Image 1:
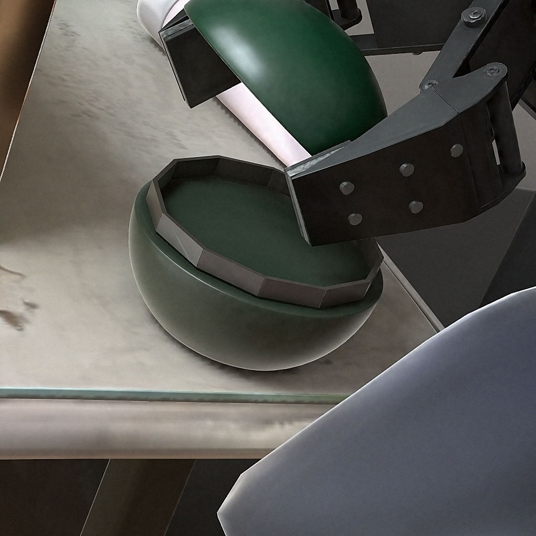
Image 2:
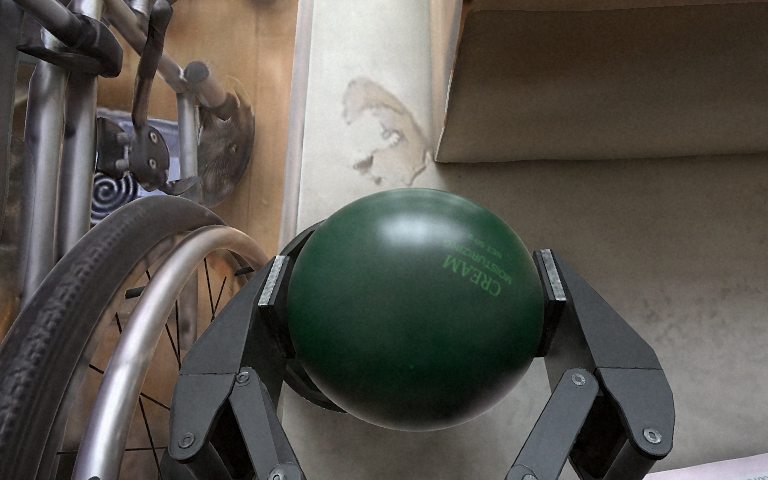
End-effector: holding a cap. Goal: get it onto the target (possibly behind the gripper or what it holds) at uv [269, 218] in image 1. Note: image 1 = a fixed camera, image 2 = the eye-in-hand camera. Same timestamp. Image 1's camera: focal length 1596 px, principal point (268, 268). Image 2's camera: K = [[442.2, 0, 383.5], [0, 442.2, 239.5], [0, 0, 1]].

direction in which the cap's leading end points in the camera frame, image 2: [0.08, -0.33, 0.94]
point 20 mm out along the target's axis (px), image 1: (293, 159)
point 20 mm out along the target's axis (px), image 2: (347, 305)
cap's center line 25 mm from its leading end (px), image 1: (337, 45)
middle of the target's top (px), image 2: (354, 308)
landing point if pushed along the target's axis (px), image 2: (412, 312)
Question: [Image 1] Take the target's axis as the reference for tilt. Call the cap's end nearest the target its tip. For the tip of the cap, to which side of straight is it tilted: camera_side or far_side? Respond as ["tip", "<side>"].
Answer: ["tip", "camera_side"]
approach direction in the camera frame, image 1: [-0.34, 0.82, 0.46]
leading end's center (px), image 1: (273, 104)
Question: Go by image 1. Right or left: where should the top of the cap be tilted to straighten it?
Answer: left
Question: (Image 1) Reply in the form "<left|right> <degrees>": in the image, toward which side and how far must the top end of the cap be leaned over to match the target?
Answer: left 26
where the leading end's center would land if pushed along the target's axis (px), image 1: (243, 180)
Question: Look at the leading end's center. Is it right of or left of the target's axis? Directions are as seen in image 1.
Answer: left
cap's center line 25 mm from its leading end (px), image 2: (411, 356)
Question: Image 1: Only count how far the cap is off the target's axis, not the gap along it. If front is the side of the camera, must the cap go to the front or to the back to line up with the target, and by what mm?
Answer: To the front, 18 mm.
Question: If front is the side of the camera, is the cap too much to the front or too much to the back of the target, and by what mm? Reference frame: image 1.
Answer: Too much to the back, 18 mm.
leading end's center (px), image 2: (412, 309)
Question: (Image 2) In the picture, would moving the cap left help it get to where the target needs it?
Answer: Yes
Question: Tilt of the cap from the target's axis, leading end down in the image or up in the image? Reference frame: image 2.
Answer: up
